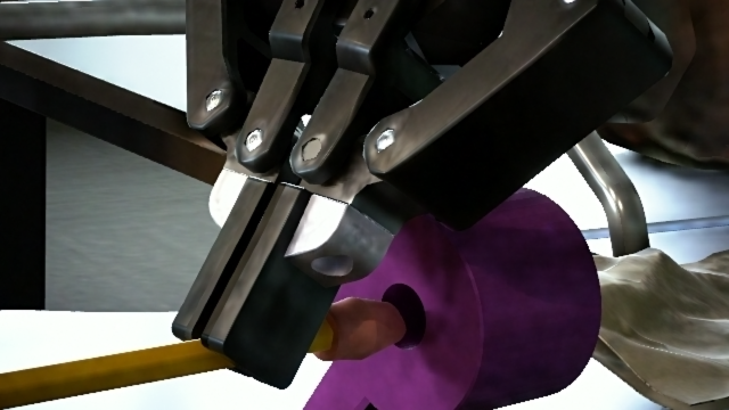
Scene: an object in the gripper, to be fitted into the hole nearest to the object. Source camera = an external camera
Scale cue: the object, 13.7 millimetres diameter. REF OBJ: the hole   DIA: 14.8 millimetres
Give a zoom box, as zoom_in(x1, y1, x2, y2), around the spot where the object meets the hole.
zoom_in(290, 250, 450, 410)
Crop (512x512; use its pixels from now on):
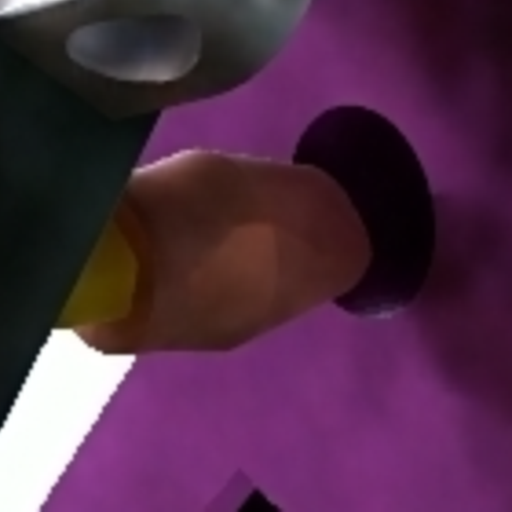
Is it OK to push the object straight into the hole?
No. Shift the object 0.8 mm toward the top of the picture and 1.4 mm to the far side. Then guide it straight in.
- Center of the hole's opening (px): x=360, y=211
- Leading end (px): x=347, y=225
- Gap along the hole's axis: 2.7 mm
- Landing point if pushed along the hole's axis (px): x=376, y=219
